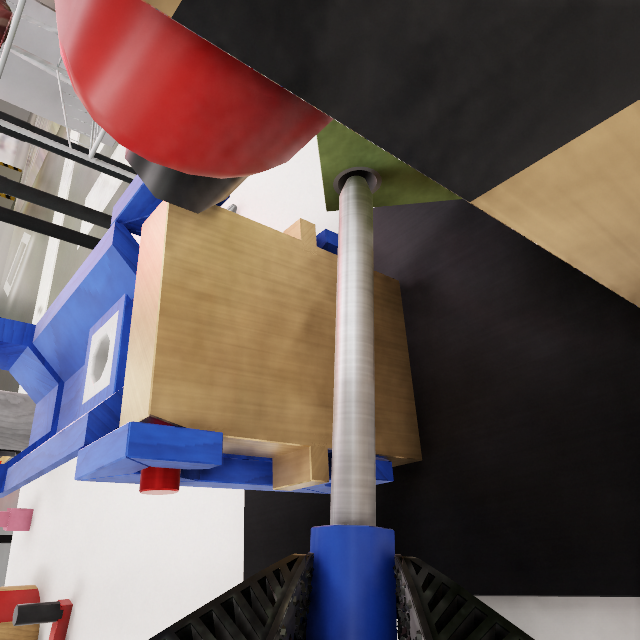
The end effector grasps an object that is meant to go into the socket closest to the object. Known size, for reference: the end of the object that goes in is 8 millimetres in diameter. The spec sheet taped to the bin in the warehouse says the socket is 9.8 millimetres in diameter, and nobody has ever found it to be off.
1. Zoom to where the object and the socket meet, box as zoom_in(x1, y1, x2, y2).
zoom_in(300, 130, 460, 290)
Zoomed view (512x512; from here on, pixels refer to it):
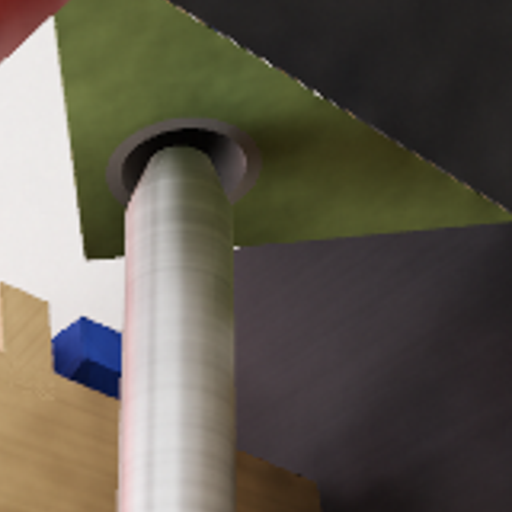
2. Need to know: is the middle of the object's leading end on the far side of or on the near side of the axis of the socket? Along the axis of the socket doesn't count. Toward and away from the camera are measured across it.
Near side
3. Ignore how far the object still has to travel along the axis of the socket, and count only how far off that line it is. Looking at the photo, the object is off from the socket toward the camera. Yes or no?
Yes
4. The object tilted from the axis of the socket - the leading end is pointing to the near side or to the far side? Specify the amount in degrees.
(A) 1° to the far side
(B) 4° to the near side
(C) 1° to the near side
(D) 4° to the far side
D
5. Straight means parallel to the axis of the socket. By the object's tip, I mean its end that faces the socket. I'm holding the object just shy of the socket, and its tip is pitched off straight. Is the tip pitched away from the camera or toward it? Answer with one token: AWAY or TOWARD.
AWAY
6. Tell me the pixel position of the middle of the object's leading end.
(179, 166)
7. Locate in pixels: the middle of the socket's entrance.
(183, 170)
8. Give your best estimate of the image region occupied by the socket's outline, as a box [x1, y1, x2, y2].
[121, 128, 246, 210]
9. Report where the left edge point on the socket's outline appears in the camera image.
(121, 178)
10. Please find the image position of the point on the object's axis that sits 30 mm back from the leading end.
(176, 502)
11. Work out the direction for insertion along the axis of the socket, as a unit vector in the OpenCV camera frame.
[-0.05, -0.91, 0.42]
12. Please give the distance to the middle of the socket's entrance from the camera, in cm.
13.8 cm
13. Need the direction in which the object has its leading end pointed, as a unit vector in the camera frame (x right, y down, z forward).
[0.04, -0.88, 0.47]
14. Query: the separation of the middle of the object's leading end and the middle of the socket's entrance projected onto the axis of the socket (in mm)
2.7 mm
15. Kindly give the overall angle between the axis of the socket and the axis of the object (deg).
6°
